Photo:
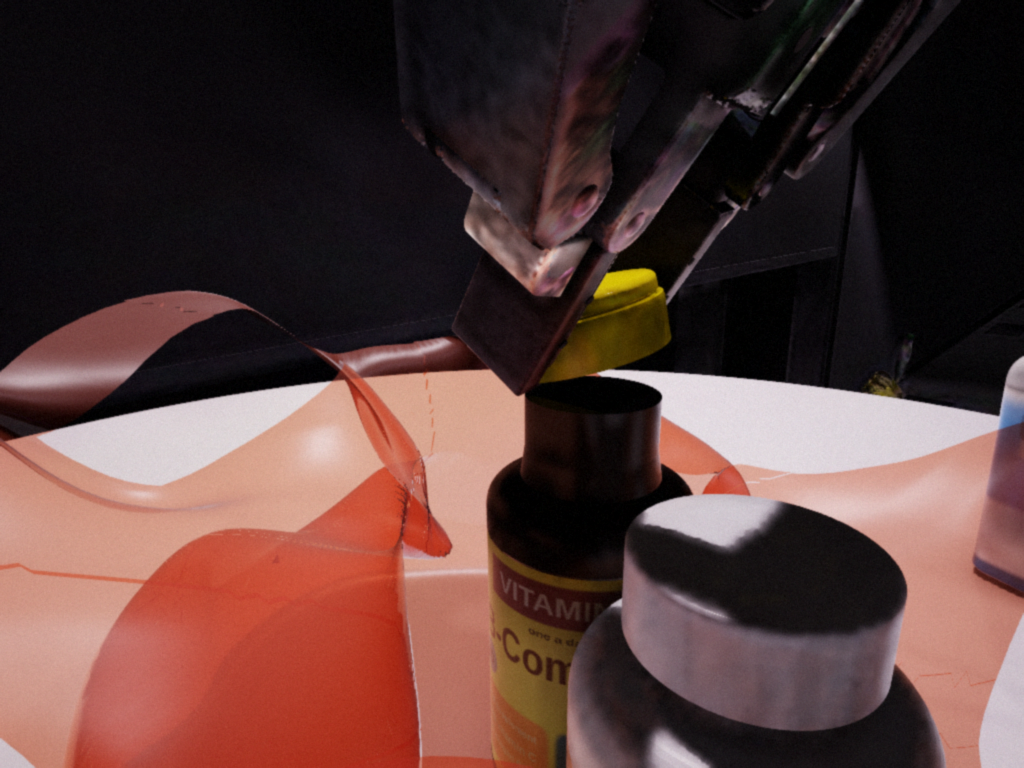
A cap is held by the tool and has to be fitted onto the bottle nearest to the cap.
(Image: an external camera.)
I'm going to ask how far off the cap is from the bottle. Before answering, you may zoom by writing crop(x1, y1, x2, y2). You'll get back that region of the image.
crop(450, 220, 730, 500)
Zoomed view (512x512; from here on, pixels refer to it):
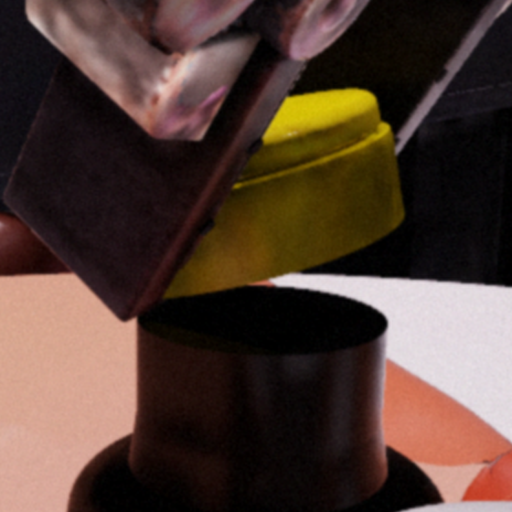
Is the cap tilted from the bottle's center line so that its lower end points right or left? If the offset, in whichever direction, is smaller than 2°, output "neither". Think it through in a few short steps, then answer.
Lower end at [242, 246]
10 mm back along its center line: [224, 168]
If it were straight, that would be at [244, 166]
The difference has a component of 20.2 px left
At about 8.24 px/mm, that's 20.2 / 8.24 = 2.5 mm
Its top leans asin(2.5 / 10) = 14° that way, so its lower end points right
Answer: Right
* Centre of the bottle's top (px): [260, 316]
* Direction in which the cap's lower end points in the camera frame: [0.25, 0.94, 0.23]
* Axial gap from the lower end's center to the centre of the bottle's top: 8.9 mm
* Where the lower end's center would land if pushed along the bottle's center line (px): [241, 314]
